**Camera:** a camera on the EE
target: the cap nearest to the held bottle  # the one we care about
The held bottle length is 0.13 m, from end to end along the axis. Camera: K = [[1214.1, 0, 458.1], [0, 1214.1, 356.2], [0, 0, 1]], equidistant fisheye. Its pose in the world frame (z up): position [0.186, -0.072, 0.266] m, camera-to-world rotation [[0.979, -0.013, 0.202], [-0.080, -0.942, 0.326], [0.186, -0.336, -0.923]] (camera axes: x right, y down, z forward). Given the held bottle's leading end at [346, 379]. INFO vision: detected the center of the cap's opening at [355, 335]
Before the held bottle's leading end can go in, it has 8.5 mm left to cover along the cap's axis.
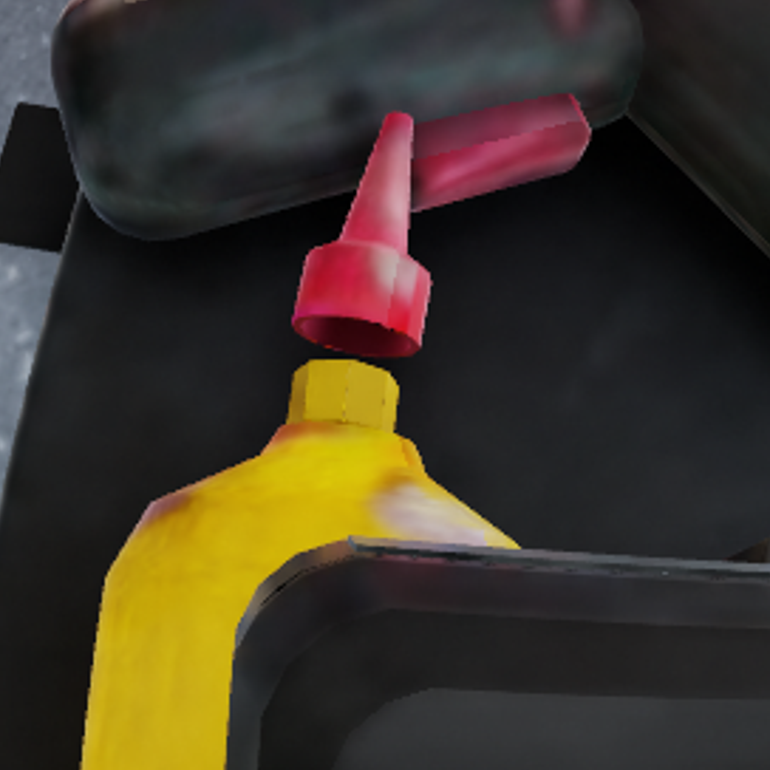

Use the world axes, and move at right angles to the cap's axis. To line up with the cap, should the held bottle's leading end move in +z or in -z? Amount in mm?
-z, 5.6 mm
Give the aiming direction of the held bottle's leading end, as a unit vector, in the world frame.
[0.17, 0.98, -0.05]
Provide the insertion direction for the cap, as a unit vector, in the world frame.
[0.25, 0.97, 0.08]
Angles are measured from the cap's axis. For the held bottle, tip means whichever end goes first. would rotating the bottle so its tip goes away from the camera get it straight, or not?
no
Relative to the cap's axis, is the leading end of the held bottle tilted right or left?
Left
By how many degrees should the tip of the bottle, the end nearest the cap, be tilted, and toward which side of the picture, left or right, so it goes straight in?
4° to the right
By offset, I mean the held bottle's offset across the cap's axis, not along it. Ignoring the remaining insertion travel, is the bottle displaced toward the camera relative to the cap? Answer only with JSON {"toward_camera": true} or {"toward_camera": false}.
{"toward_camera": true}
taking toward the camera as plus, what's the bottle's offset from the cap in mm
+5.6 mm
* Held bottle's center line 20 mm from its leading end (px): [330, 510]
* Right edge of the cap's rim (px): [409, 347]
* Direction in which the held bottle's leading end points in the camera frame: [0.08, -0.91, 0.40]
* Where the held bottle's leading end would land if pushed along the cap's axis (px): [358, 325]
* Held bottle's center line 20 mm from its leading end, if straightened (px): [318, 512]
